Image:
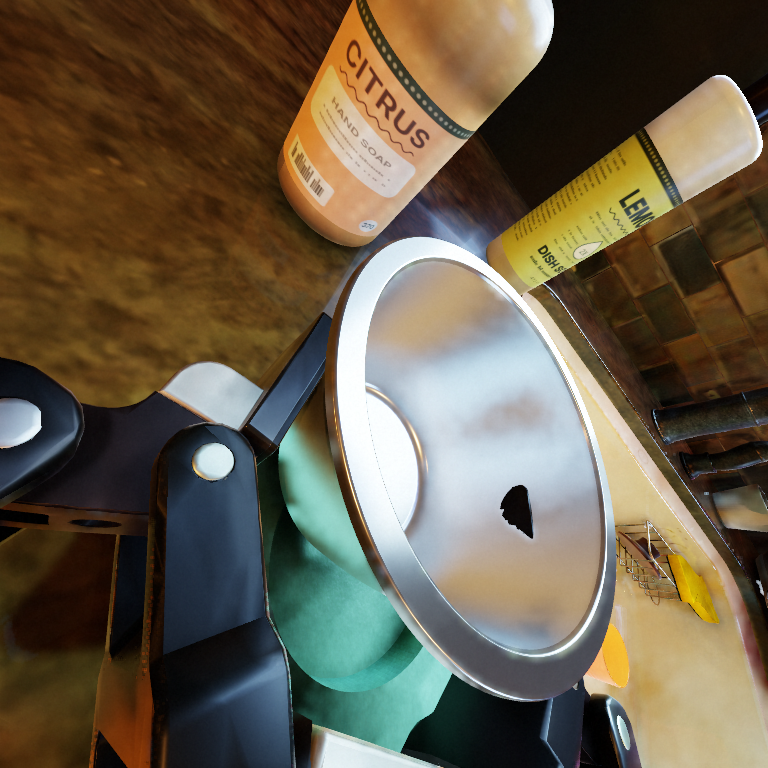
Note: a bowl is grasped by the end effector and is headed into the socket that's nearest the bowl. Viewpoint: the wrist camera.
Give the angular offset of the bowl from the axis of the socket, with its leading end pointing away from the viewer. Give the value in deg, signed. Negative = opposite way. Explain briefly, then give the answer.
Leading end at x=361, y=463
50 mm back along its center line: x=485, y=428
If it were straight, that would be at x=484, y=428
The difference has a component of 0.6 px away from the viewer
At about 2.52 px/mm, that's 0.6 / 2.52 = 0.2 mm
Its back end leans asin(0.2 / 50) = 0° that way
So: 0
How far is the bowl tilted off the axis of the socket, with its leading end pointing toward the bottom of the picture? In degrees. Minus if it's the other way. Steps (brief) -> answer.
Leading end at x=361, y=463
50 mm back along its center line: x=485, y=428
If it were straight, that would be at x=484, y=428
The difference has a component of 0.1 px toward the bottom of the picture
At about 4.32 px/mm, that's 0.1 / 4.32 = 0.0 mm
Its back end leans asin(0.0 / 50) = 0° that way
So: 0
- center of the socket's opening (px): x=373, y=551
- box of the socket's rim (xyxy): [268, 445, 446, 691]
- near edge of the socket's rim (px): x=268, y=575
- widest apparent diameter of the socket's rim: 247 px
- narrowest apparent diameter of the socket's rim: 176 px
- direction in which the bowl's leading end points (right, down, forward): [-0.63, 0.33, 0.70]
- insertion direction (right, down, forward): [-0.62, 0.33, 0.71]
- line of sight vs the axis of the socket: 37 degrees
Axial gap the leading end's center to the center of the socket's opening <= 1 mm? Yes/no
yes
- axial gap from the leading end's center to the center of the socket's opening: 0.4 mm
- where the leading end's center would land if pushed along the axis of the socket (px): x=360, y=464
